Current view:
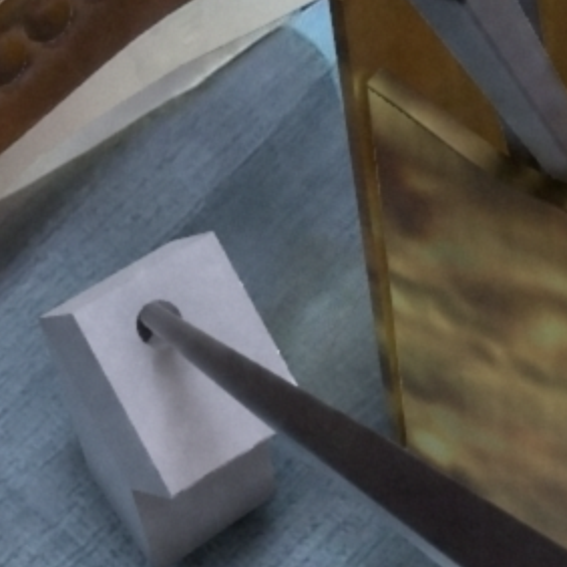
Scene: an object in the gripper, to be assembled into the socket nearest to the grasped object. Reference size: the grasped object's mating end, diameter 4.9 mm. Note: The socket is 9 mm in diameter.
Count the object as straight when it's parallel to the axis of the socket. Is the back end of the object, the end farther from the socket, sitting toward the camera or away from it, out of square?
Toward the camera
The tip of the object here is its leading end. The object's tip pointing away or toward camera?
away
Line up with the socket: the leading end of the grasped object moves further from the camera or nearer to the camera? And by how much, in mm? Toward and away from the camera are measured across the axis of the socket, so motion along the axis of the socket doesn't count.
1.8 mm further
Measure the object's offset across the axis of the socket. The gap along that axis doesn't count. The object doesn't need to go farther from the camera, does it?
Yes, it does.
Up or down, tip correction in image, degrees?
Down 8°
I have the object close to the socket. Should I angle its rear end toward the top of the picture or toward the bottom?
Top
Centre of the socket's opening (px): [159, 324]
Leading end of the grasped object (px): [150, 314]
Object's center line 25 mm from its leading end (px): [176, 332]
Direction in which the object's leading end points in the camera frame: [-0.17, 0.01, 0.98]
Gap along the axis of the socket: 0.9 mm
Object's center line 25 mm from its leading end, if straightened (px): [188, 310]
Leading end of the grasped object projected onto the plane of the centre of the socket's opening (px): [149, 314]
